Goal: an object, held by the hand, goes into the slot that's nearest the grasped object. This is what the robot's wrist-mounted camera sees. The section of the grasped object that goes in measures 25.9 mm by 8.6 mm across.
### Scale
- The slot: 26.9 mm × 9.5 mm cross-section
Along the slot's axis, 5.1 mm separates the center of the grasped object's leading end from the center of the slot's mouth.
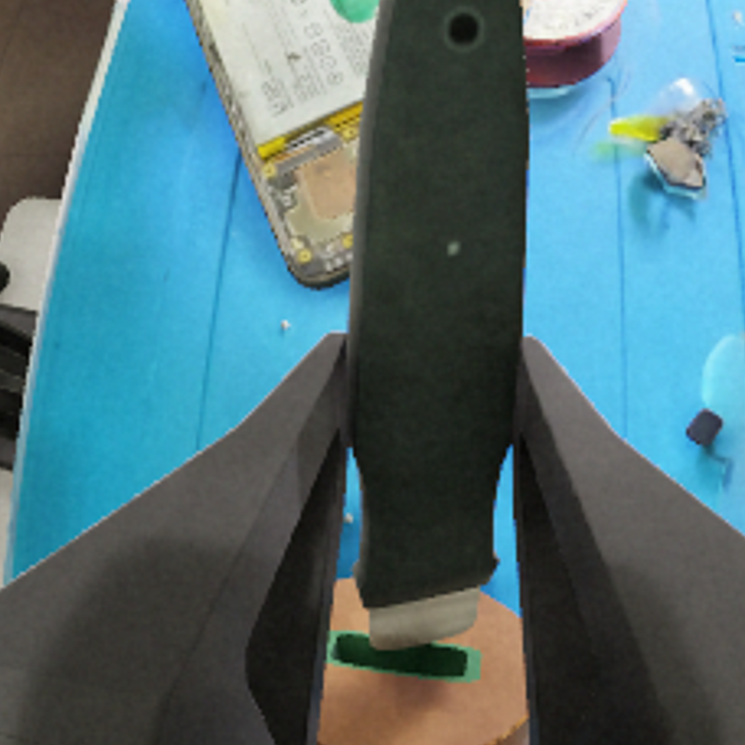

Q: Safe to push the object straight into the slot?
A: No. Tilt the object's rear end 11.0° to the far side, pivoting on its leading end. Twist it 26.1° clockwise, as seen from its rear end. Move the object 4.6 mm left and 1.4 mm to the far side. Then push it straight in.
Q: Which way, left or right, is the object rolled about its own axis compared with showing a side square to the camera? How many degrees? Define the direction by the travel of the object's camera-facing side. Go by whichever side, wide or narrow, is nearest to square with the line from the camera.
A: 19.4° right
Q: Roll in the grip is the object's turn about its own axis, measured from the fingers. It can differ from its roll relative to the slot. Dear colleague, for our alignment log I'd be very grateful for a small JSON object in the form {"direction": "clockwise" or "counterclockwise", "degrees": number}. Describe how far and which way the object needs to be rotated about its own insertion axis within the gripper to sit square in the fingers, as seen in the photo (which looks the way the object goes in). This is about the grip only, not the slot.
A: {"direction": "clockwise", "degrees": 19.1}
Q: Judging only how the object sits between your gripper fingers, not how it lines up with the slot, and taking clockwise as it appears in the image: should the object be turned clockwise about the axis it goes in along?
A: Yes
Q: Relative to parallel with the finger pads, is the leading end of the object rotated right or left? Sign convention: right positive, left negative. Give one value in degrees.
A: -1.2
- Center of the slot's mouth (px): (399, 655)
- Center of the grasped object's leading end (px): (423, 643)
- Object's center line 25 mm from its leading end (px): (426, 558)
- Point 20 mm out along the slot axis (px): (401, 579)
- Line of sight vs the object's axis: 37.2°
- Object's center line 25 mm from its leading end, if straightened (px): (428, 541)
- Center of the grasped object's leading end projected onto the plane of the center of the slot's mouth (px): (422, 661)
